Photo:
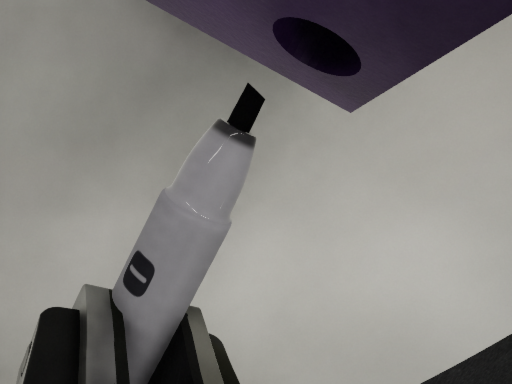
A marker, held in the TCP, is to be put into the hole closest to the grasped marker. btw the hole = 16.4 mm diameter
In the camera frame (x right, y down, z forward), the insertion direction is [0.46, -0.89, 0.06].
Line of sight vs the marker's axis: 90°
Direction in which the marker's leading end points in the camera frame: [0.46, -0.86, -0.21]
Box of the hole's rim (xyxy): [272, 17, 361, 76]
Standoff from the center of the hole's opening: 7.2 mm
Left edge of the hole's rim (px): (272, 25)
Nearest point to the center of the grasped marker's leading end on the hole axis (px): (296, 86)
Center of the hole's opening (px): (315, 48)
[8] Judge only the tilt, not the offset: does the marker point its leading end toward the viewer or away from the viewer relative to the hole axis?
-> Toward
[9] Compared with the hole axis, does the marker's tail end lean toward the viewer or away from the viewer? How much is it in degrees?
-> Away, 15°
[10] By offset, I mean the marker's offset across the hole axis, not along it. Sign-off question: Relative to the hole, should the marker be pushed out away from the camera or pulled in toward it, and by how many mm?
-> In toward the camera, 12.0 mm
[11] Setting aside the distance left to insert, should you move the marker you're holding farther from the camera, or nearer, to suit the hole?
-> Nearer
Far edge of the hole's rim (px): (305, 64)
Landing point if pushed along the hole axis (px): (274, 55)
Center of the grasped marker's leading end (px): (258, 87)
